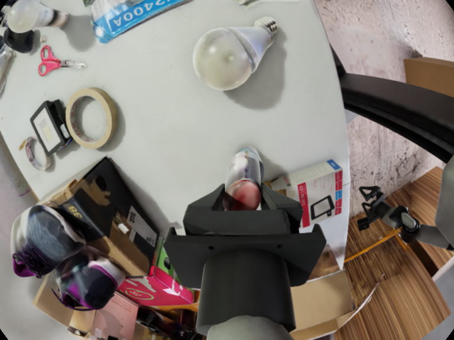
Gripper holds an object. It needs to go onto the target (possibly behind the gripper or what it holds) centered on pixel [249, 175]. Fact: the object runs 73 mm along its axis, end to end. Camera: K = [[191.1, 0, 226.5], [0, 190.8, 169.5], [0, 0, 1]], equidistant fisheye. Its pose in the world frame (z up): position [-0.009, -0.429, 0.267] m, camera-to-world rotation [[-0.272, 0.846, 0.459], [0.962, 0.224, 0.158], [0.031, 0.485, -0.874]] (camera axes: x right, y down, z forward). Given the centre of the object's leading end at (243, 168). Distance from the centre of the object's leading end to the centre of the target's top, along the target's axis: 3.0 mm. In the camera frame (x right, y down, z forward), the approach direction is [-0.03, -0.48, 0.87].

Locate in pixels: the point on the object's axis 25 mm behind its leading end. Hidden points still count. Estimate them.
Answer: (243, 178)
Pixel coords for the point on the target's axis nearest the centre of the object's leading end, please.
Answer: (250, 176)
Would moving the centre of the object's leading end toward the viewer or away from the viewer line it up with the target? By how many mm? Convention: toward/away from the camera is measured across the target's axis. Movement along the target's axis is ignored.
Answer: 14.0 mm away
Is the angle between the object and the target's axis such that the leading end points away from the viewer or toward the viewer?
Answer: Away
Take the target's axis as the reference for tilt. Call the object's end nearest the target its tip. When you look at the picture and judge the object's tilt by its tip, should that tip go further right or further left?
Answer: The tip should go further left.
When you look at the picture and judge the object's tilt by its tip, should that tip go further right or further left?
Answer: The tip should go further left.
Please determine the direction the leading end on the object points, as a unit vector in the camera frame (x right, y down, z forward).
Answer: [0.07, -0.46, 0.88]
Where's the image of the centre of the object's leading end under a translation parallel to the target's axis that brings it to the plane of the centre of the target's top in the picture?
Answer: (242, 167)
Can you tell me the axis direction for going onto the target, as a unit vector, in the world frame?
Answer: [0.00, 0.00, -1.00]
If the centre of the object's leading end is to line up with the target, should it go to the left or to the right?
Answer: Right
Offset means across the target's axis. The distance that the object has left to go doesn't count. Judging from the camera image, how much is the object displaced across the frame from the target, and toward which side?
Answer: 6.1 mm toward the left
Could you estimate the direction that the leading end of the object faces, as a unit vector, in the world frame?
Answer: [-0.01, 0.11, -0.99]
